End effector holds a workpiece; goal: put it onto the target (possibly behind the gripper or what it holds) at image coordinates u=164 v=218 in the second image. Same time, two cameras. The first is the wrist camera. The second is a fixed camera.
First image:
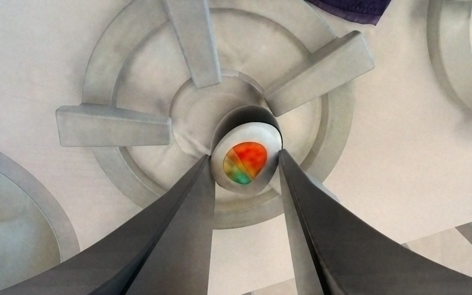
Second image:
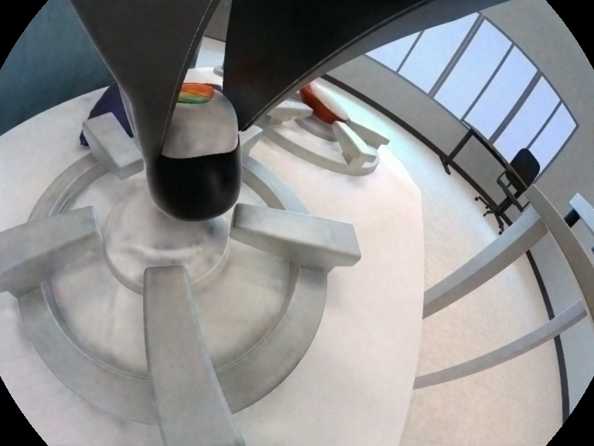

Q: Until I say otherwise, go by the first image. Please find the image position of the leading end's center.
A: (245, 140)
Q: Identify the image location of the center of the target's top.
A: (222, 127)
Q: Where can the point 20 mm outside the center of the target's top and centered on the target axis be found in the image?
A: (223, 146)
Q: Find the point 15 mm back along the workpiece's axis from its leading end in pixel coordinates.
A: (247, 153)
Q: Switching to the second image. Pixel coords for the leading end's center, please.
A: (192, 184)
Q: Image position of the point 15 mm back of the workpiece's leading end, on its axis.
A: (194, 143)
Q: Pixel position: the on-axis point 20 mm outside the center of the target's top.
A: (163, 173)
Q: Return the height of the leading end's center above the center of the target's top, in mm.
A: 13.2
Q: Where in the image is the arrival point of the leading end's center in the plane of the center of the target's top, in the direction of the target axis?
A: (190, 211)
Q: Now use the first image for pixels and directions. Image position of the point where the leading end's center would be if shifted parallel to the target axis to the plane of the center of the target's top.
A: (242, 129)
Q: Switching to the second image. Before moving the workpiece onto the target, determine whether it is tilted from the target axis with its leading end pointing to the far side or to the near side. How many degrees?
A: 4° to the near side
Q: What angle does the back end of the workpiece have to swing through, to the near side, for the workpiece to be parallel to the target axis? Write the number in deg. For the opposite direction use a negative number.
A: 4
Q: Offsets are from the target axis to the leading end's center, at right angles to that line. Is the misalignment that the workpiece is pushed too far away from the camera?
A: Yes
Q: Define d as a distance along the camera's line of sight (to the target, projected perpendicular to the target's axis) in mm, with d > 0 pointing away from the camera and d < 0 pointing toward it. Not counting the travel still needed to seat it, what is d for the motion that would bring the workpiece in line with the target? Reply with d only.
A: -3.1
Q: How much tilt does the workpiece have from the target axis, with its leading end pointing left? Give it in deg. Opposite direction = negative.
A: -4
